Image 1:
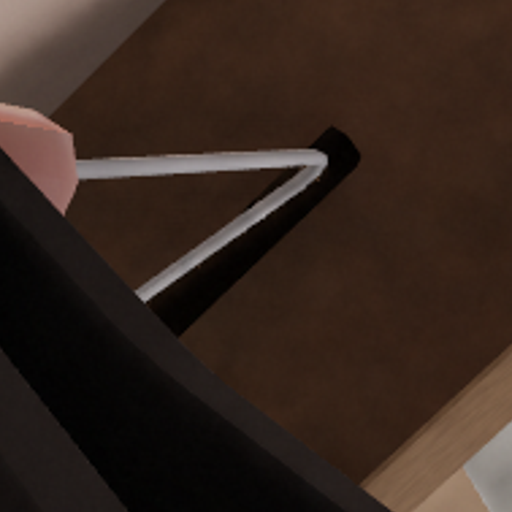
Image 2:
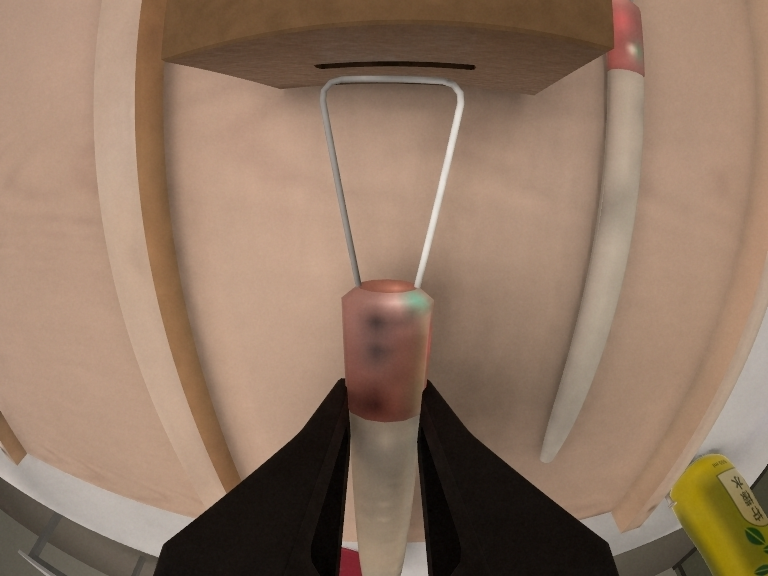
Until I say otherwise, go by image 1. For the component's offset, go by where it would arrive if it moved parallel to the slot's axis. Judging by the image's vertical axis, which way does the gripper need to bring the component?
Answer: Down
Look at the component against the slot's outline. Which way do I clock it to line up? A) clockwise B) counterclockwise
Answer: B
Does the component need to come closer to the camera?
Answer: Yes.
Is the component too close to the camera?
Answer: No.
